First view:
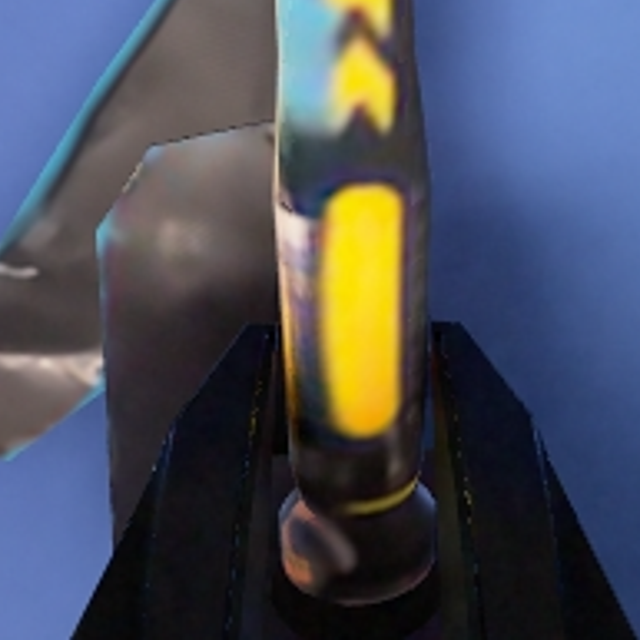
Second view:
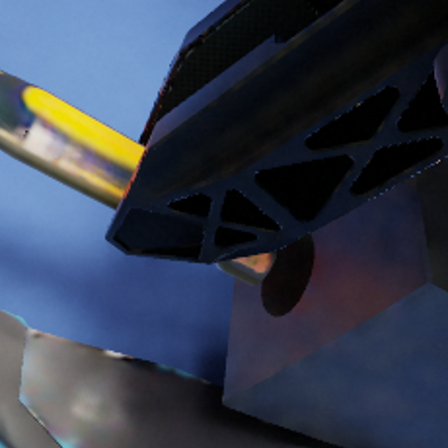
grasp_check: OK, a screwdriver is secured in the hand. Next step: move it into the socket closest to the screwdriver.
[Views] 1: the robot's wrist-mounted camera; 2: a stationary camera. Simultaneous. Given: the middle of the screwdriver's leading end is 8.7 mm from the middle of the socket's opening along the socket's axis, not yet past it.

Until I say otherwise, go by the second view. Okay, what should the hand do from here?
Swing the screwdriver's rear end 2° towards the camera, pivoting on its leading end. Shift the screwdriver 2 mm down in the image and 2 mm away from the camera. Then guide it straight in.

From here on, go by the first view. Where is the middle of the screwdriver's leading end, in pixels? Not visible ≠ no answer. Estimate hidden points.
(359, 554)

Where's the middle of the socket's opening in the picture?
(359, 581)

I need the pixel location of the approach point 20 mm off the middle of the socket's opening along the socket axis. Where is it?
(353, 471)

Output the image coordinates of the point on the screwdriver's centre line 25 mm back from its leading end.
(354, 398)

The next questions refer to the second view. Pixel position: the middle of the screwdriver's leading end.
(263, 247)

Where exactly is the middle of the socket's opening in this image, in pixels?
(287, 271)

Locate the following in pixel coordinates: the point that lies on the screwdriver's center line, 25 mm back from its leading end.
(159, 194)

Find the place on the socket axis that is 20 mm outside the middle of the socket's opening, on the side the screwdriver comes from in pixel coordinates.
(211, 232)

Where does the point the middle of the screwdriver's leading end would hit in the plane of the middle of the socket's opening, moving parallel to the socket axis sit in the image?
(295, 264)

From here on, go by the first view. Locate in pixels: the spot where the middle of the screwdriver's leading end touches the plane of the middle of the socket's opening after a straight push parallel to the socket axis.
(361, 601)

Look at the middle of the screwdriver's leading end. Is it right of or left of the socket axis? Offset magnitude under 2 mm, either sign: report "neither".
neither
